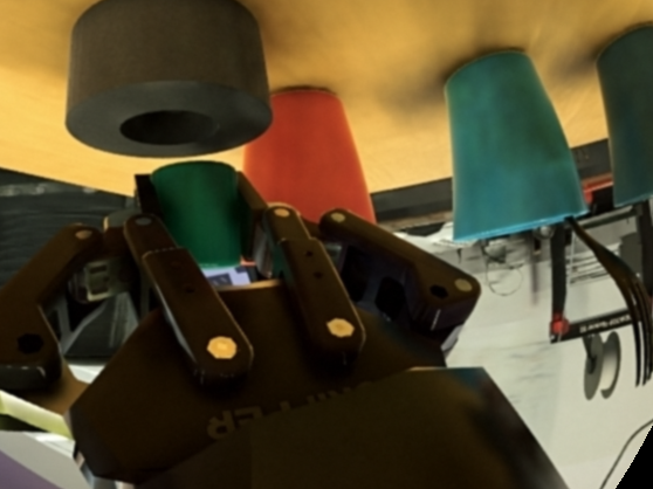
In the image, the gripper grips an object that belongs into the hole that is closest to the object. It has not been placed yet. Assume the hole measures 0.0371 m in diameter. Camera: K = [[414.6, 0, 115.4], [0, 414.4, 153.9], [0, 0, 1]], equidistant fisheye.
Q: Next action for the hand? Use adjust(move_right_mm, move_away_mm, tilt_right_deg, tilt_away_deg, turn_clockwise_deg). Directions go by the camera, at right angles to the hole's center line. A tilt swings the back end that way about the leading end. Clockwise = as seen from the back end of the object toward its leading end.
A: adjust(-8.5, -13.7, -1, 1, 0)
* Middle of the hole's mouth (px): [169, 129]
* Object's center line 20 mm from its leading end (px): [195, 222]
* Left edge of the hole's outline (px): [119, 131]
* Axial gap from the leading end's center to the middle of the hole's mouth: 13.0 mm
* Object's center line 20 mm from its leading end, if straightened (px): [194, 222]
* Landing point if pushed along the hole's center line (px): [191, 140]
